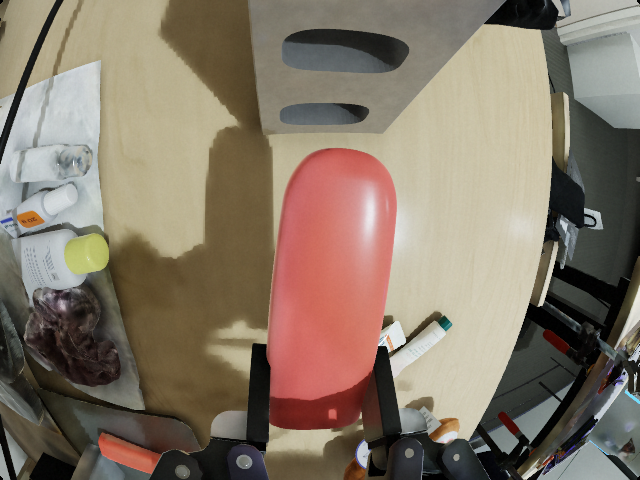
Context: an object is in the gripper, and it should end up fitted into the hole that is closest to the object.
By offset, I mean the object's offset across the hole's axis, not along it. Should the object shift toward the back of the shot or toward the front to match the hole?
Toward the front

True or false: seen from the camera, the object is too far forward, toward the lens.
False

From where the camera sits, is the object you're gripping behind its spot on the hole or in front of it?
Behind

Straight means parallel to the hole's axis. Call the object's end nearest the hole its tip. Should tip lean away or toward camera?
away

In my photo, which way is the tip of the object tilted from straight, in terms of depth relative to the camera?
Toward the camera

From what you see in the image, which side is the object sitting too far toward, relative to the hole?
The left

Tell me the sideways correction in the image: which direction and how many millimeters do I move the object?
Right, 4.2 mm

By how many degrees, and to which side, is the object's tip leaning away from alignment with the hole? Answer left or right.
13 degrees, right

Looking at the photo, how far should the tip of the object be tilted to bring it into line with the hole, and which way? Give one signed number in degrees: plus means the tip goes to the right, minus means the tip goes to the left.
-13°
